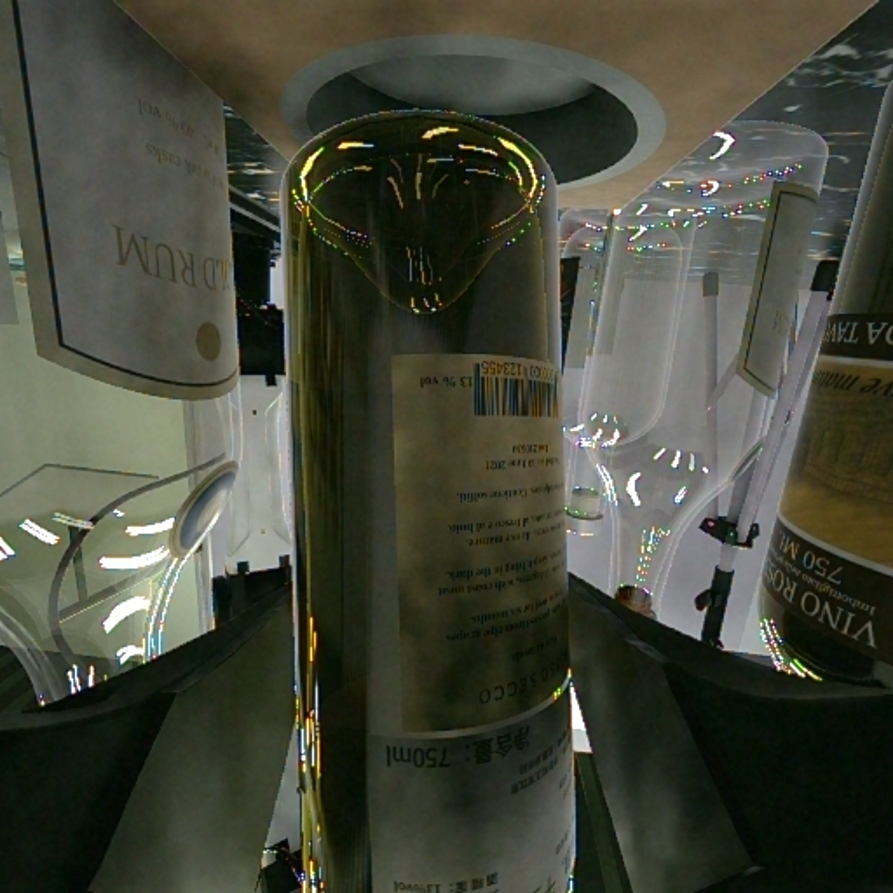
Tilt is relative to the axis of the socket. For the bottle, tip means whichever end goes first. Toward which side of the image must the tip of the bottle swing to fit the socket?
Right
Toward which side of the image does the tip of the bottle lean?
Left
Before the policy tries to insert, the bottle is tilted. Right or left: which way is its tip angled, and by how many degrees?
Left, 5.0 degrees
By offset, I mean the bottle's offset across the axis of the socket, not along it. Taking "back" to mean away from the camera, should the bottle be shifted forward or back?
forward
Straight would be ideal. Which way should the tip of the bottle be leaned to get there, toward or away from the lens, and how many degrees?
Toward the lens, 14.6°
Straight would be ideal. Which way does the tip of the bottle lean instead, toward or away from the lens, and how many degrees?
Away from the lens, 14.6°
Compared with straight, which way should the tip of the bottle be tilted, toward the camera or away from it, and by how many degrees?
Toward the camera, 14.6°
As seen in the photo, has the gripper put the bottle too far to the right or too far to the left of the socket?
It has put it too far to the left.
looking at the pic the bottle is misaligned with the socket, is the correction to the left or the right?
to the right
